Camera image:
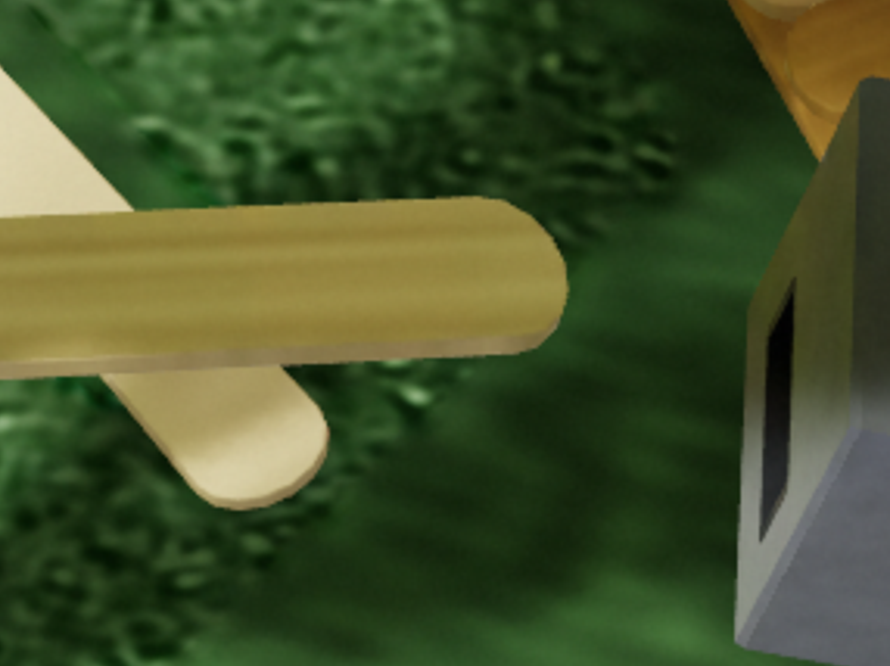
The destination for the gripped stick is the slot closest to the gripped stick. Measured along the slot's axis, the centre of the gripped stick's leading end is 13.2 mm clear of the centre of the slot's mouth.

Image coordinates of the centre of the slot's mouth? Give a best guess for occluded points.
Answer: (777, 409)
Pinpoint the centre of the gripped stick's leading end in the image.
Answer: (561, 271)
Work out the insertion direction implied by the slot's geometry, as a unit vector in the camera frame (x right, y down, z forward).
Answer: [0.97, 0.17, 0.17]
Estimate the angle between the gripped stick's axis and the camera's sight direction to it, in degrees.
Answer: 68 degrees
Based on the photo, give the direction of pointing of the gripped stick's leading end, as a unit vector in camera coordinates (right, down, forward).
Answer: [0.94, -0.08, 0.34]
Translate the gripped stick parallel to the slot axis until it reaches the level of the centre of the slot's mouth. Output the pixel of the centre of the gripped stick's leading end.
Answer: (794, 315)
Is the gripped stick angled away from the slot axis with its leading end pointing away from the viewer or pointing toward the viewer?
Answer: away
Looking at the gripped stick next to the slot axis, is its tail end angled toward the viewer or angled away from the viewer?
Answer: toward
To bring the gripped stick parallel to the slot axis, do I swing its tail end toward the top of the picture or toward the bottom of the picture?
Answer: up
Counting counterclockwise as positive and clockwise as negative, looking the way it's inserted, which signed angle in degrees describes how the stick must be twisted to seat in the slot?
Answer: -4°
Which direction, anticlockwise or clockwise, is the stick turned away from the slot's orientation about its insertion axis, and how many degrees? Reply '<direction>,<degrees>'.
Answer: anticlockwise,4
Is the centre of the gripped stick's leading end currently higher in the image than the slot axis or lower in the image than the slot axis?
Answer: higher
